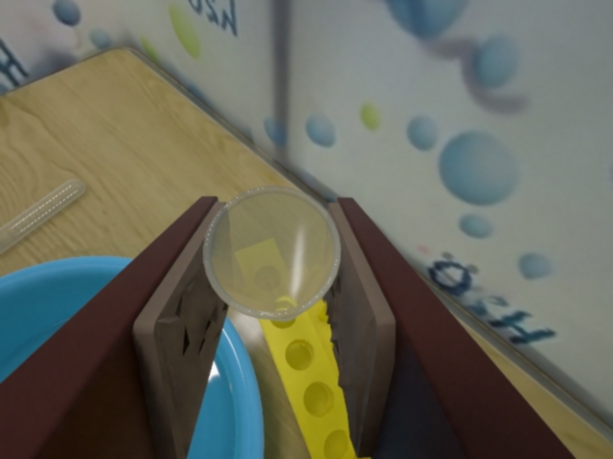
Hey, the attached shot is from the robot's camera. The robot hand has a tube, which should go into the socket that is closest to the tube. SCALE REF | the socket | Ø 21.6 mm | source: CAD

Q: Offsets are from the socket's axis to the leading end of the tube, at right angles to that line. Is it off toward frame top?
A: Yes
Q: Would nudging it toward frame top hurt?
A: Yes
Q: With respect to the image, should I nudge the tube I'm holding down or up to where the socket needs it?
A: down
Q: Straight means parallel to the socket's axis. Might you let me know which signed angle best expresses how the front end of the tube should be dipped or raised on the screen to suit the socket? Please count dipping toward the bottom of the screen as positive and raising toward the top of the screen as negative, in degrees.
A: +10.8°
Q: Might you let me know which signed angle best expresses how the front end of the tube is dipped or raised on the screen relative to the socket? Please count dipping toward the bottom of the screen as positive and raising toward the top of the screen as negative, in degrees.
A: -10.8°
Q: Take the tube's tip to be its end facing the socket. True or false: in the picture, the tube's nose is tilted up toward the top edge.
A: True
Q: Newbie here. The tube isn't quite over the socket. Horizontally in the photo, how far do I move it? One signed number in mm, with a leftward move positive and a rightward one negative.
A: +2 mm
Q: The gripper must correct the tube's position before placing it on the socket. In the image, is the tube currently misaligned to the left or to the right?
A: To the right
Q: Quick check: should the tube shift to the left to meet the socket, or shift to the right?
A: It should shift to the left.
